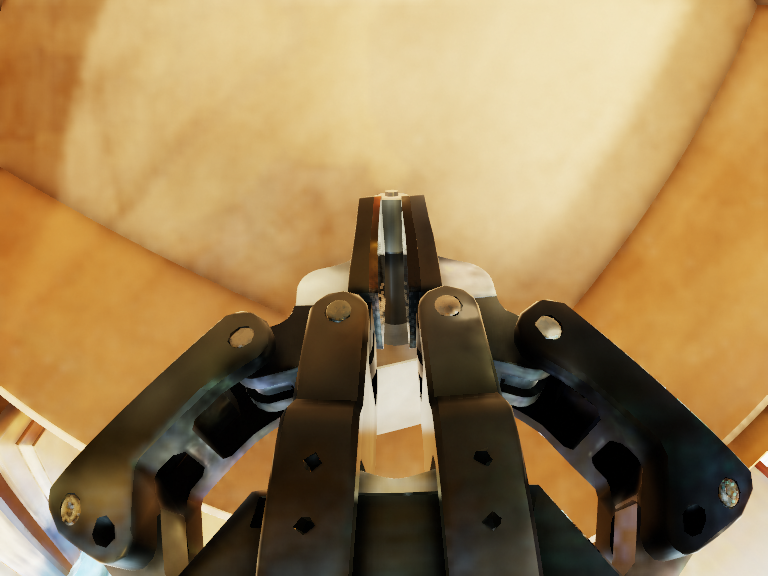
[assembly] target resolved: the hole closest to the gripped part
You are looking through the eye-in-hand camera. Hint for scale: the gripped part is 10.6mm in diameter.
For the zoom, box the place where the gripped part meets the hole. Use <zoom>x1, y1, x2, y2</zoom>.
<zoom>310, 210, 490, 390</zoom>
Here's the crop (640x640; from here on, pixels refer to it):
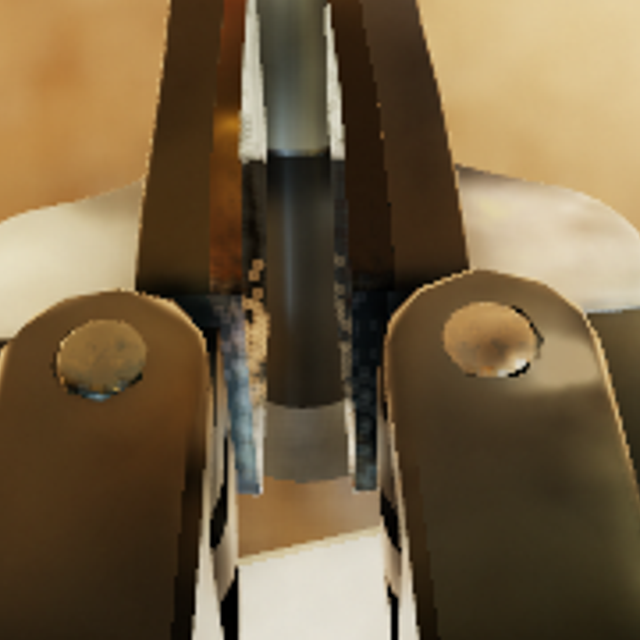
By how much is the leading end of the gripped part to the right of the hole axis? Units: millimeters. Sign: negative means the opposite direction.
-0.4
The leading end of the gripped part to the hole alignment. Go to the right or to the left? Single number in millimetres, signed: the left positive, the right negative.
-0.4
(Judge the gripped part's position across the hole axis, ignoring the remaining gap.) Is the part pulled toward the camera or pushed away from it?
pushed
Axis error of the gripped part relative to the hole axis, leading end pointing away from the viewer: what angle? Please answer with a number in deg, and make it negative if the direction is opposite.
0
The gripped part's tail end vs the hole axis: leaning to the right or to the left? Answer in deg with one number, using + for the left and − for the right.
-1
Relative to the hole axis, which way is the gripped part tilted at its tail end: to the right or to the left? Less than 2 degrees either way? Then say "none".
none
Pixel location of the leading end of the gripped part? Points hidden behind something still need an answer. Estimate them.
[305, 385]
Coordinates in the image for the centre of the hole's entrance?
[311, 433]
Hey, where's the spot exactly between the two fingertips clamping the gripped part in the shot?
[294, 48]
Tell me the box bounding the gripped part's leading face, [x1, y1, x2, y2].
[251, 356, 359, 416]
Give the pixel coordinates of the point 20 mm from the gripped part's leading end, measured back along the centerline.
[299, 197]
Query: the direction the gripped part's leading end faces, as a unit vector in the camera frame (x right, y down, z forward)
[0.04, 0.87, 0.48]
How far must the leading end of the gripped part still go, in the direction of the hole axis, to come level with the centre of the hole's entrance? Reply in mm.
3.8 mm
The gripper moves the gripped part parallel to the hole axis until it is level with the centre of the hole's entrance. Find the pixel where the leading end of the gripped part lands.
[306, 417]
